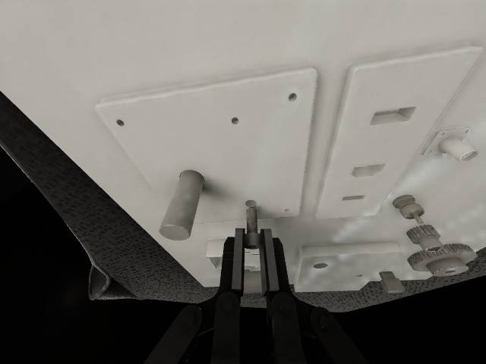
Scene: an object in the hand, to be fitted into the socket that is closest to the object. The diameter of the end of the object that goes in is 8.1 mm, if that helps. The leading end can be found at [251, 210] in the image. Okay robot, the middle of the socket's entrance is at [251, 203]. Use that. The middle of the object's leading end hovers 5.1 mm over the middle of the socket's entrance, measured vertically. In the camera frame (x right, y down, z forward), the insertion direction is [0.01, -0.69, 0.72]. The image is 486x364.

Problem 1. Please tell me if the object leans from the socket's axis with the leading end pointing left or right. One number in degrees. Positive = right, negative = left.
0

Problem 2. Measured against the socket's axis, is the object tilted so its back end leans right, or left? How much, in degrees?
0°

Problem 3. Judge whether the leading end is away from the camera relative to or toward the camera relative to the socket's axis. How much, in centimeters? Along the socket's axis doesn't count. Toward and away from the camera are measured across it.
Away, 0.19 cm

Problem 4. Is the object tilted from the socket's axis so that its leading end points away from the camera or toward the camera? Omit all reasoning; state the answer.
Toward

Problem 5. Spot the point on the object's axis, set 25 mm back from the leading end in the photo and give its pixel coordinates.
[252, 242]

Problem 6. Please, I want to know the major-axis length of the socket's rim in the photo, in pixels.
11 px

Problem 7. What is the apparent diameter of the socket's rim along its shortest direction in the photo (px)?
7 px

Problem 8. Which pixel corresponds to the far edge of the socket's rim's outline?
[251, 207]

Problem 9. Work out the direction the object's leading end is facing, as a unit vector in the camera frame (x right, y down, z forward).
[0.00, -0.80, 0.60]

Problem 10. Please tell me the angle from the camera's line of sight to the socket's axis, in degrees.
51°

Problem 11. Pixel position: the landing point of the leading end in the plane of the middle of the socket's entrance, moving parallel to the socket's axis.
[251, 205]
